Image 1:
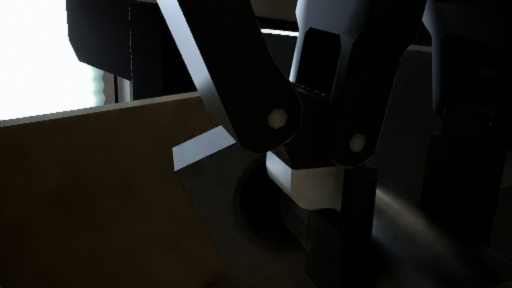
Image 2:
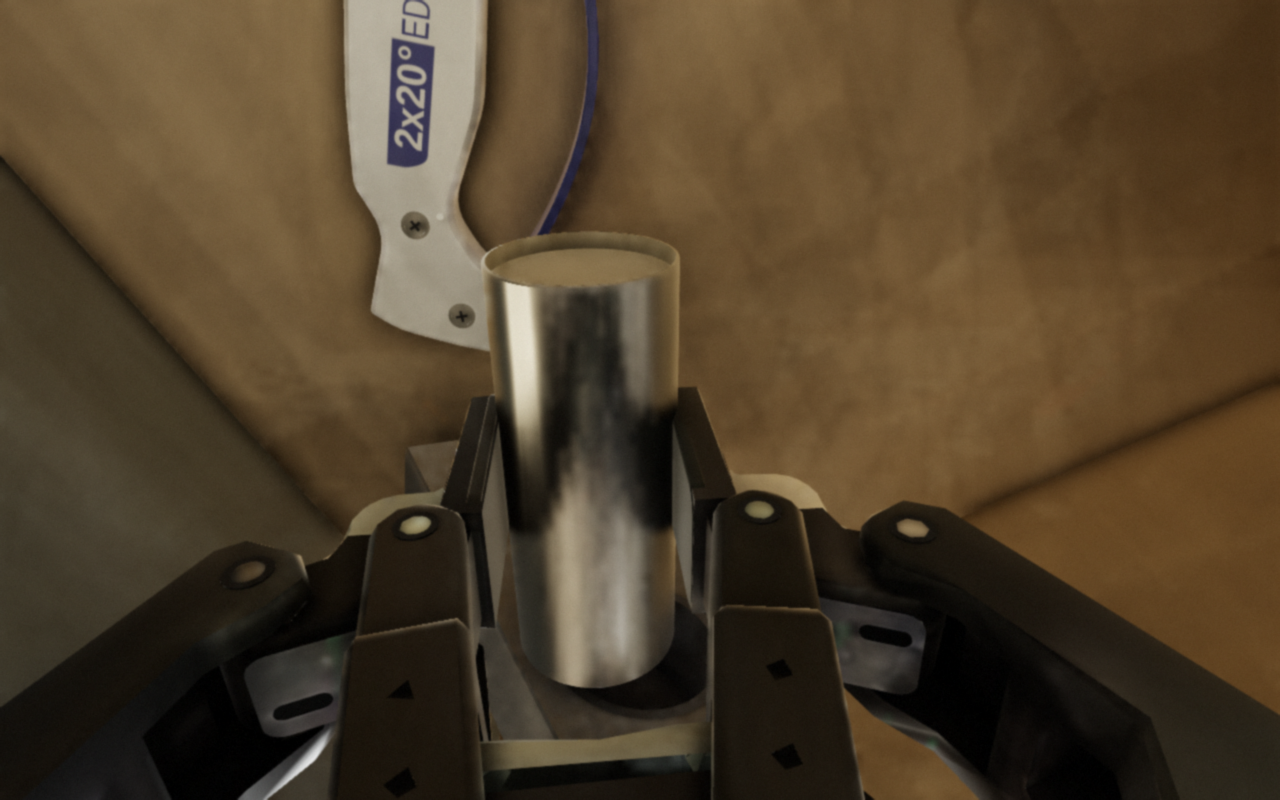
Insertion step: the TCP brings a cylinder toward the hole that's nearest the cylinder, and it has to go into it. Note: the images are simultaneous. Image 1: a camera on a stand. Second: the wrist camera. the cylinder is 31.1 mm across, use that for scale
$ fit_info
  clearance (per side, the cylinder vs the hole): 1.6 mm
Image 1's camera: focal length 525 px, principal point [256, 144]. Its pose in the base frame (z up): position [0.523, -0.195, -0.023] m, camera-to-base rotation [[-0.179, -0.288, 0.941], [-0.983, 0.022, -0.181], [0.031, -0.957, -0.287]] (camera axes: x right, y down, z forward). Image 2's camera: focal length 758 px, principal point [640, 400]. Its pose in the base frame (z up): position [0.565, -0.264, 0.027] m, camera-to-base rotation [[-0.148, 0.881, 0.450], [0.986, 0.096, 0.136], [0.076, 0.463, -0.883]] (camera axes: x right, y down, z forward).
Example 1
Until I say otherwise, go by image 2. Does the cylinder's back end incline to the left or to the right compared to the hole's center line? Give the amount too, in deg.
9 degrees left

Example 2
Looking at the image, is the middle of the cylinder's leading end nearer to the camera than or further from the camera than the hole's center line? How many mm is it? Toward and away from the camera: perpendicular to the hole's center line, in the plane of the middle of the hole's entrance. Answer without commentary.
5.6 mm nearer

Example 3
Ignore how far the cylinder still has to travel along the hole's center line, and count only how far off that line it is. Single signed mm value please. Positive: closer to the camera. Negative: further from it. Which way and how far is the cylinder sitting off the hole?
5.6
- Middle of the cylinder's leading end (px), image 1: [323, 196]
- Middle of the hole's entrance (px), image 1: [289, 200]
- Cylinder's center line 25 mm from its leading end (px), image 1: [362, 230]
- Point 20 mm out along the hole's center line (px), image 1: [304, 225]
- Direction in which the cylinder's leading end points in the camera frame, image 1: [-0.33, -0.30, 0.90]
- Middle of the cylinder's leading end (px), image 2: [597, 628]
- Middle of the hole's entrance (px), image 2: [637, 643]
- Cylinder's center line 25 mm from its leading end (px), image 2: [593, 528]
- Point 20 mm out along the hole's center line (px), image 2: [652, 571]
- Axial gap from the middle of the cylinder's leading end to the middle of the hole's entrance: 7.5 mm
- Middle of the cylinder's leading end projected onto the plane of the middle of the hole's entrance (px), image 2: [593, 655]
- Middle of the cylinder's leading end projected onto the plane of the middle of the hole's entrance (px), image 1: [317, 188]

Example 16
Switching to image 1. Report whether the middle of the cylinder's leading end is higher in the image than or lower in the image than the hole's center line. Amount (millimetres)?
3.6 mm higher

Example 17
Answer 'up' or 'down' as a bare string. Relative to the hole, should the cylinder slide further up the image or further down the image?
down

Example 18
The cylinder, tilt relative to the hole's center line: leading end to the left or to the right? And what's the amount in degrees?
9 degrees left

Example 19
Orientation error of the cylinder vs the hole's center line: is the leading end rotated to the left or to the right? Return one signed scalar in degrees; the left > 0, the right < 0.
9
